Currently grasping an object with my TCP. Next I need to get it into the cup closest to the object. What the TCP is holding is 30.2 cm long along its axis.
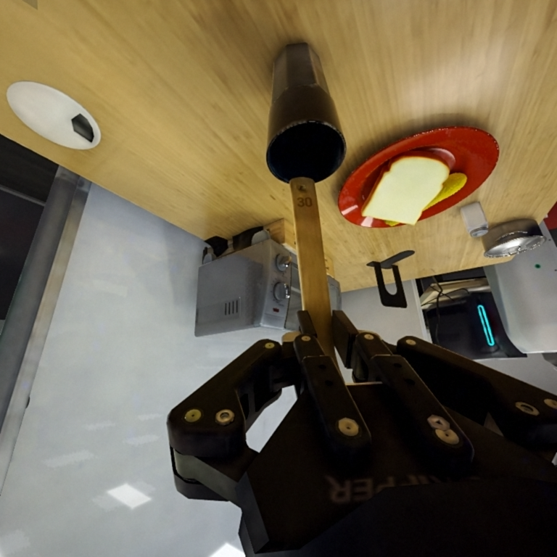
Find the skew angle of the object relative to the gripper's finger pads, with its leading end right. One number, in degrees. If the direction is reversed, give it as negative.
-1
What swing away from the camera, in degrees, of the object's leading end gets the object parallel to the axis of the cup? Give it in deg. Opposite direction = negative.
-7
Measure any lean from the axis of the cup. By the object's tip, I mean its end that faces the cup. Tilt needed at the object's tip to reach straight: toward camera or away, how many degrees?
Toward, 7°
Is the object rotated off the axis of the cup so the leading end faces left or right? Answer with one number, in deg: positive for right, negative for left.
-1
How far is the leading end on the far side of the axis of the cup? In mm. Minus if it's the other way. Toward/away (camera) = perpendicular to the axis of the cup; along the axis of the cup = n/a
9.6
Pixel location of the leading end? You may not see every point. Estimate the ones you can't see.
(300, 180)
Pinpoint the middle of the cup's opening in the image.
(305, 158)
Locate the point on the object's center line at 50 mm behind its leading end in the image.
(305, 219)
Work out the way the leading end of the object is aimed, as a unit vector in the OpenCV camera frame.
[-0.04, -0.89, 0.46]
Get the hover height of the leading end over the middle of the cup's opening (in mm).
16.6 mm
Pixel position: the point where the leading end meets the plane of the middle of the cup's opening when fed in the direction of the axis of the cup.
(299, 166)
